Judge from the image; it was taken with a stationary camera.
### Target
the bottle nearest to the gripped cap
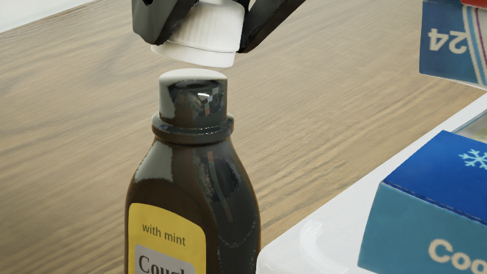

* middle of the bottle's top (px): (193, 79)
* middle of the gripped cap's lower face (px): (191, 57)
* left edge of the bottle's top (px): (158, 79)
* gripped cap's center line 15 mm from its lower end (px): (200, 15)
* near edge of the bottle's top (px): (193, 91)
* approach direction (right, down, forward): [-0.02, 0.93, 0.37]
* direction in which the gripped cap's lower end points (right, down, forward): [-0.21, 0.95, 0.21]
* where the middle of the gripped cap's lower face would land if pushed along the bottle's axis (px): (191, 80)
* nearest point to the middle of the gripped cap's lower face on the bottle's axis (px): (193, 56)
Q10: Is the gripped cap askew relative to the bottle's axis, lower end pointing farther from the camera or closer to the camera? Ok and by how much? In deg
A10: closer, 9°
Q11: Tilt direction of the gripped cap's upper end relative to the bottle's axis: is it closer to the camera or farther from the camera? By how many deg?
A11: farther, 9°
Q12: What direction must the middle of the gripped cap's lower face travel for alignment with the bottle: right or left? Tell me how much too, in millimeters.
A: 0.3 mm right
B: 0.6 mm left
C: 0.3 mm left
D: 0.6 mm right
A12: D
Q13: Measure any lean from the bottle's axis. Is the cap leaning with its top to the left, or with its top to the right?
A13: Top to the right
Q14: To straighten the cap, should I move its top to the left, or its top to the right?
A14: Top to the left
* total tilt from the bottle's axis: 14°
